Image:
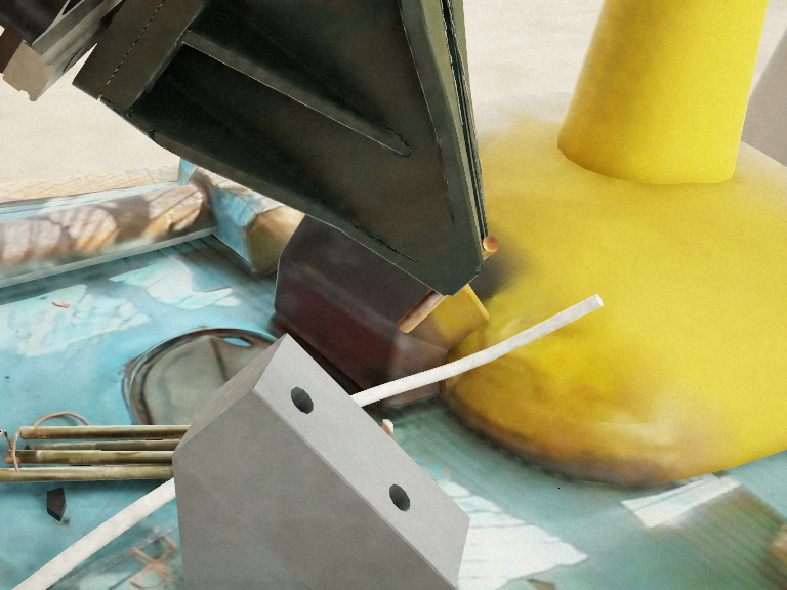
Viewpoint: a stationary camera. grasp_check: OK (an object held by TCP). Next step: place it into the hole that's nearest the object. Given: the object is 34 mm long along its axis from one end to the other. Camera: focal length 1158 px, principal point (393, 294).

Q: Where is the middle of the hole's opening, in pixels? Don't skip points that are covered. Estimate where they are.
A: (302, 400)
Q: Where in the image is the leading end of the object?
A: (403, 326)
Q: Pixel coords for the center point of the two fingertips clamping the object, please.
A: (492, 248)
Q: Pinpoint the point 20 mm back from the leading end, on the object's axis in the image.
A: (455, 276)
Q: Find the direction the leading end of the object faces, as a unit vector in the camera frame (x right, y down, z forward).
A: [-0.56, 0.56, 0.62]
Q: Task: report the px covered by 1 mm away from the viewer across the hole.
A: 2.3
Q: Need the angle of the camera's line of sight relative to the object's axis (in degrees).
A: 51
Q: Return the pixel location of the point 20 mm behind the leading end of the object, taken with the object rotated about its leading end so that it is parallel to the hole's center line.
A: (469, 275)
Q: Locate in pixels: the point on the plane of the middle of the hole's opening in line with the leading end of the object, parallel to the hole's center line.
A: (317, 394)
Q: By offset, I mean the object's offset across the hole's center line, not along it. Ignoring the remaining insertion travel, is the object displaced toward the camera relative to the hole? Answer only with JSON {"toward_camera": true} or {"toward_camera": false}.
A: {"toward_camera": false}
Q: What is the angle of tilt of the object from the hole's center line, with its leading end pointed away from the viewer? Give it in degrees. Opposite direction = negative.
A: 14
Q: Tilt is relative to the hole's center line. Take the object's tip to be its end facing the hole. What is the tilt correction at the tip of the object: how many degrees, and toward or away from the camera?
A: 14° toward the camera
